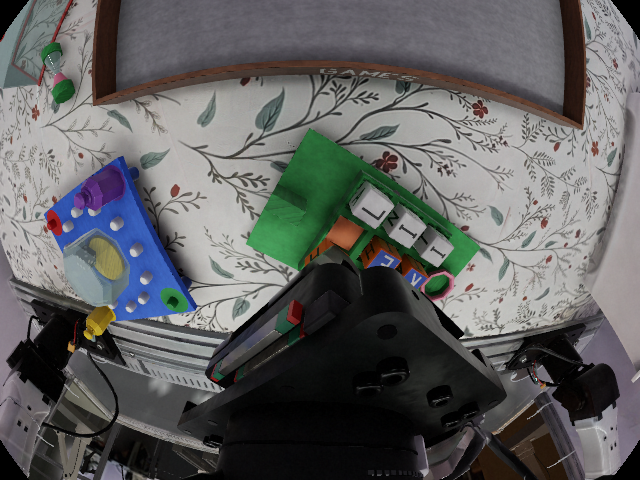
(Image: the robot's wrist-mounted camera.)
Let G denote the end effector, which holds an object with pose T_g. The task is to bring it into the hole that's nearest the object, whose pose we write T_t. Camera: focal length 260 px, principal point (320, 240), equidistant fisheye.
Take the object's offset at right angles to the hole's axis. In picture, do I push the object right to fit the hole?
Yes
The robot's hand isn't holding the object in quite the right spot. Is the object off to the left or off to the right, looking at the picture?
It's off to the left.
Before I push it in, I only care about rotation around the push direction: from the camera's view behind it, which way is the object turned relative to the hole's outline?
Clockwise
